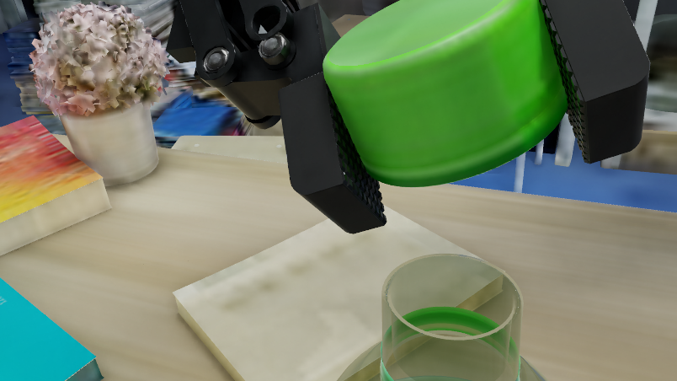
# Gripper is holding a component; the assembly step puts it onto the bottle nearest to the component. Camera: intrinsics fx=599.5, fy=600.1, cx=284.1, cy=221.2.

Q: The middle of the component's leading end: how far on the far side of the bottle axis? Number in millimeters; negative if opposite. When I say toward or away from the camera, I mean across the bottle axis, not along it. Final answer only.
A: -1.7
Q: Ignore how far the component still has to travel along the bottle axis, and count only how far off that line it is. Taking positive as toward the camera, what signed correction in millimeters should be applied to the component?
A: -1.7 mm
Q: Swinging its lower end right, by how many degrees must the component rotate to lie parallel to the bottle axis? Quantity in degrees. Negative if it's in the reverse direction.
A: -20.0
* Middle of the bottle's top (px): (450, 294)
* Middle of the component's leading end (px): (459, 128)
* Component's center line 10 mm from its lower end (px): (438, 68)
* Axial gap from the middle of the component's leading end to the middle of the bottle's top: 33.8 mm
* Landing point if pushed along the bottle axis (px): (448, 300)
